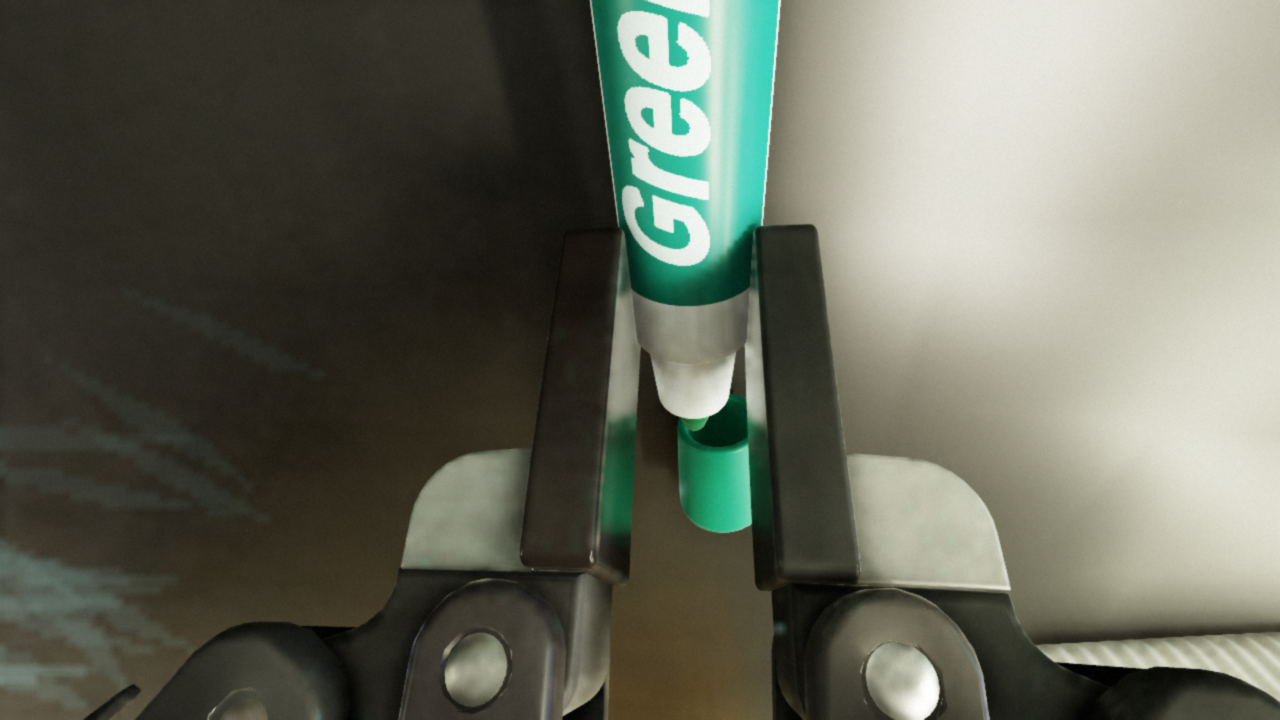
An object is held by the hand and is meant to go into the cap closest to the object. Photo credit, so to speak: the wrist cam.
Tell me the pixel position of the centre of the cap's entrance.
x=720, y=421
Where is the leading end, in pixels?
x=694, y=424
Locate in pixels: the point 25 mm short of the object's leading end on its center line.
x=691, y=302
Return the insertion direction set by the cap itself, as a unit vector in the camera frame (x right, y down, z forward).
[0.18, 0.78, 0.60]
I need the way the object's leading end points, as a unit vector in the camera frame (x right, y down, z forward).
[0.08, 0.75, 0.66]
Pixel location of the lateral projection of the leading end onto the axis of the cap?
x=715, y=388
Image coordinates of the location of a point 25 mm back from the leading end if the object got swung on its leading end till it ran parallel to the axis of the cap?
x=673, y=297
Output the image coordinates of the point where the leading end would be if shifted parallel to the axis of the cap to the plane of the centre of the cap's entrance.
x=699, y=458
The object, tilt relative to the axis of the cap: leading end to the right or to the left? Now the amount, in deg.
Left, 5°
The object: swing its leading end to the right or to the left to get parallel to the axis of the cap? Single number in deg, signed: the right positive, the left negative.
+5
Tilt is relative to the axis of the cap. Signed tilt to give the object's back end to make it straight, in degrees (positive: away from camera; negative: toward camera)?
+4°
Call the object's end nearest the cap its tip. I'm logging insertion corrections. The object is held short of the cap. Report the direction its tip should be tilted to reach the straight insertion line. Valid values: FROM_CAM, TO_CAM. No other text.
TO_CAM
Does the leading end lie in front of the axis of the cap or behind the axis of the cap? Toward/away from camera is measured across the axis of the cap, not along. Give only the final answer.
In front
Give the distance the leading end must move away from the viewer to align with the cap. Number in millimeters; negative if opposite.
+8.4
